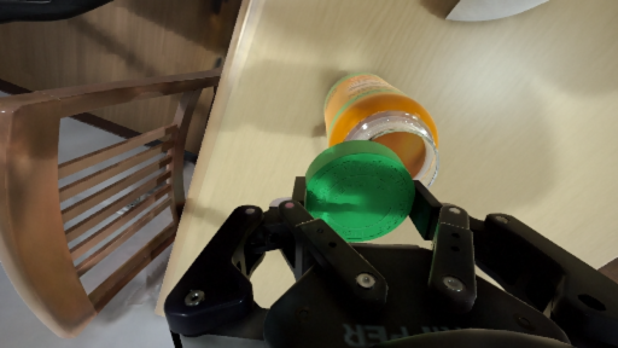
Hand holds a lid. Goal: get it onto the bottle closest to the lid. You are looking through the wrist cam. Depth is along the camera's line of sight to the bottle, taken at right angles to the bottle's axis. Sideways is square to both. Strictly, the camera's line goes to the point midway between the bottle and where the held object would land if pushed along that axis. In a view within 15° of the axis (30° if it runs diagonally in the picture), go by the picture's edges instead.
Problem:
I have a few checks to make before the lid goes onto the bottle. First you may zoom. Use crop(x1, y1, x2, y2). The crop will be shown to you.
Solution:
crop(170, 48, 470, 348)
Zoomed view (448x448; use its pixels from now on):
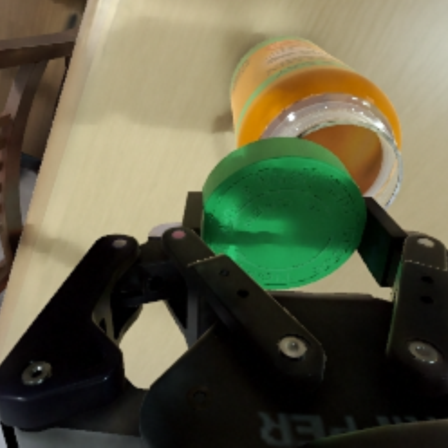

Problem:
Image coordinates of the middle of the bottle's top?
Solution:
[334, 184]

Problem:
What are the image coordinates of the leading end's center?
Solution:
[275, 207]

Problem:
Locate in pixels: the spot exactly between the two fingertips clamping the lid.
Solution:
[274, 207]

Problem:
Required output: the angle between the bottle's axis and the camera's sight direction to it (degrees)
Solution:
33°

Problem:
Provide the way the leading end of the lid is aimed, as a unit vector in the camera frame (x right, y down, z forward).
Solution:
[0.00, -0.52, 0.86]

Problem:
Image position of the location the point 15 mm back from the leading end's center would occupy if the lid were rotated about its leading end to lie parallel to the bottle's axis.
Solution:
[279, 226]

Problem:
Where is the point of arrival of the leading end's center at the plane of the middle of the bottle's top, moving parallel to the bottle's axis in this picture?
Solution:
[272, 199]

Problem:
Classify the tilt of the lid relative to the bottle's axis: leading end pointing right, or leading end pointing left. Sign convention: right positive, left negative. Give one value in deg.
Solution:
0
